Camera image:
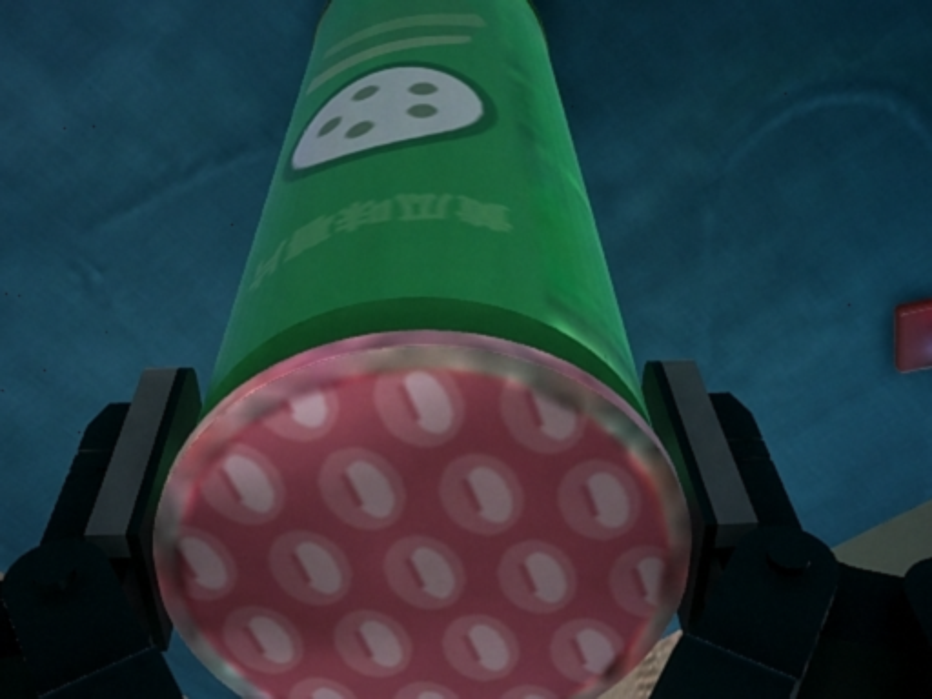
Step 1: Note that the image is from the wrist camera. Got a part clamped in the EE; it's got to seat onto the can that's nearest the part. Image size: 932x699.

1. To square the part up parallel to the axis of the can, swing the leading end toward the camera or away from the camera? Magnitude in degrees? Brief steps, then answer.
Leading end at [424, 552]
10 mm back along its center line: [424, 607]
If it were straight, that would be at [422, 610]
The difference has a component of 2.7 px toward the camera
At about 5.44 px/mm, that's 2.7 / 5.44 = 0.5 mm
Its rear end leans asin(0.5 / 10) = 3° that way, so its leading end points away from the camera
Answer: Toward, 3 deg
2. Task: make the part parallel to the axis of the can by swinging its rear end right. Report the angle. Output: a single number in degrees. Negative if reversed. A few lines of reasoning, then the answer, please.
Leading end at [424, 552]
10 mm back along its center line: [424, 607]
If it were straight, that would be at [422, 610]
The difference has a component of 1.8 px right
At about 7.93 px/mm, that's 1.8 / 7.93 = 0.2 mm
Its rear end leans asin(0.2 / 10) = 1° that way, so its leading end points left
Answer: -1
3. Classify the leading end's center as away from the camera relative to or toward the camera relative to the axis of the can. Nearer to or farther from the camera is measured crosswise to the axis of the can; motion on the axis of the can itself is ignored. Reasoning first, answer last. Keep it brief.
Leading end at [424, 552], can at [425, 496]
Gap along the axis ≈ 14.4 mm
Pushed straight on, it lands at [427, 480]
Its miss has a component of 15.2 px toward the camera
Scale that way ≈ 5.15 px/mm
Offset = 15.2 / 5.15 = 3.0 mm
Answer: Toward
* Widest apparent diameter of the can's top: 470 px
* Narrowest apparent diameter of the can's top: 351 px
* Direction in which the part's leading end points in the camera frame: [-0.03, -0.53, 0.85]
